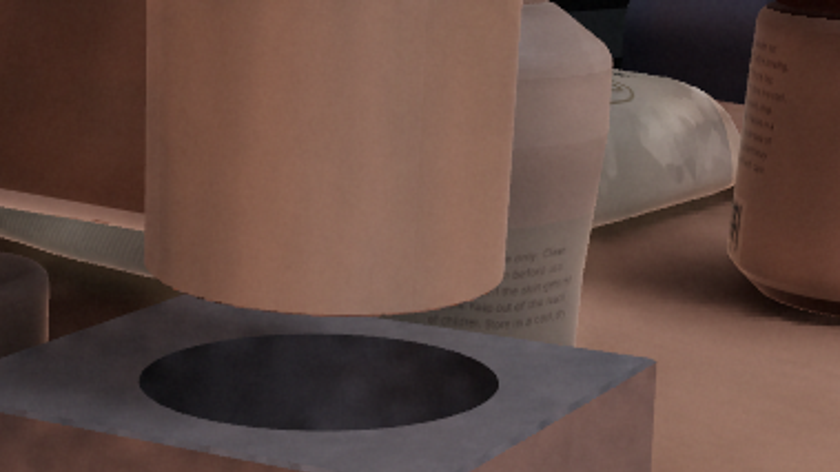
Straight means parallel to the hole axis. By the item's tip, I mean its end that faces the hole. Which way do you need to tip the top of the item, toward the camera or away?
away

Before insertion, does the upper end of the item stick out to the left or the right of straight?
right
